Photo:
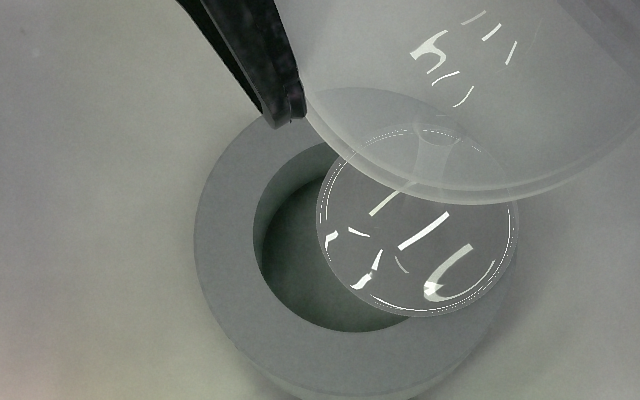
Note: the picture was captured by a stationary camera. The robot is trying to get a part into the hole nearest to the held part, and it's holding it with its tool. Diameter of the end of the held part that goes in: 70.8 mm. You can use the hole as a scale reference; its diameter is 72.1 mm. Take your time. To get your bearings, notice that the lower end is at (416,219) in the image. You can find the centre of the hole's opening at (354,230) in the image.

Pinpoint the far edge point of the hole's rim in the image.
(369,138)
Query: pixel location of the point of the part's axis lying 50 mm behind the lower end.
(429,166)
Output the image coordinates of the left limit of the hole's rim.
(254,215)
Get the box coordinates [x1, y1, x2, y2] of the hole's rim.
[252, 137, 456, 332]
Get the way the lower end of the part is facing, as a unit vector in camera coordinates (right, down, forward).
[0.04, 0.33, 0.94]
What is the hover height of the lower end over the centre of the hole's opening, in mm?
1 mm
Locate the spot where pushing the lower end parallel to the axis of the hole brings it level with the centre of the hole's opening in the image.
(416,219)
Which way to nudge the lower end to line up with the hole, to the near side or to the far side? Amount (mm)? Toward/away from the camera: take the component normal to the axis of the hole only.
near side, 8 mm
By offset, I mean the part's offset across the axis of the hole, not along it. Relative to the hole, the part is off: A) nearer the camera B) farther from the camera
B
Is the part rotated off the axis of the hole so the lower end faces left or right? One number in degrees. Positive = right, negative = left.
0.4
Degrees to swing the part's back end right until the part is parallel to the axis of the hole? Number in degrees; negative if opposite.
0.4
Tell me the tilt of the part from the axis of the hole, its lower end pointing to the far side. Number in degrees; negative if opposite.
0.5
